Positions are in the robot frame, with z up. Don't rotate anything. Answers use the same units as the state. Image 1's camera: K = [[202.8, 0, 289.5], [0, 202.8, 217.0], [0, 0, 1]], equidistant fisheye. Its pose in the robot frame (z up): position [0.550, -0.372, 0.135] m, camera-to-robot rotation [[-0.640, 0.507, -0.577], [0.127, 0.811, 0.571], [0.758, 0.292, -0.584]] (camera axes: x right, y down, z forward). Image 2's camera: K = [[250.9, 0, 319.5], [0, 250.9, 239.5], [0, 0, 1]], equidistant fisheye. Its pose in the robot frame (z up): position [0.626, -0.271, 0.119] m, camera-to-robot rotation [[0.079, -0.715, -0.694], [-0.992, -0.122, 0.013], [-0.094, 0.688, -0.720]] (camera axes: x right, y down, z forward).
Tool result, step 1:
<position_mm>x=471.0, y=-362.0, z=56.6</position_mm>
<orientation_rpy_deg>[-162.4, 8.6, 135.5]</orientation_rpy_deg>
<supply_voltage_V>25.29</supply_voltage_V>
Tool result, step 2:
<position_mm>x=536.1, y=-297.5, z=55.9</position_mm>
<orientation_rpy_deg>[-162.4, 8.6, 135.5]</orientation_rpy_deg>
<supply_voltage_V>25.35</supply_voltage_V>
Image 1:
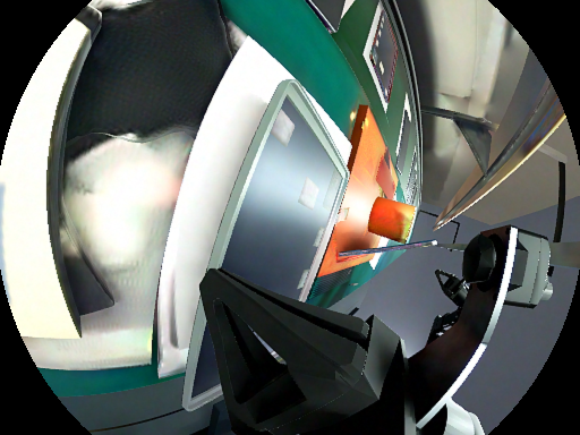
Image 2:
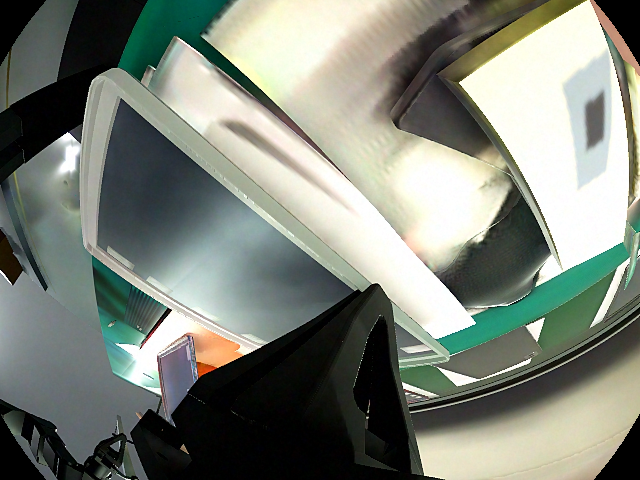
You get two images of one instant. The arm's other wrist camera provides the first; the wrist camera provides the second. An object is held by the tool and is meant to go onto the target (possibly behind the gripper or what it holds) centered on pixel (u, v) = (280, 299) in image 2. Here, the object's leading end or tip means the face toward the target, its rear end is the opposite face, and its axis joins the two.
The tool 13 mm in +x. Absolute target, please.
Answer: x=549.1, y=-297.5, z=55.9

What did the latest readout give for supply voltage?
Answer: 25.35 V
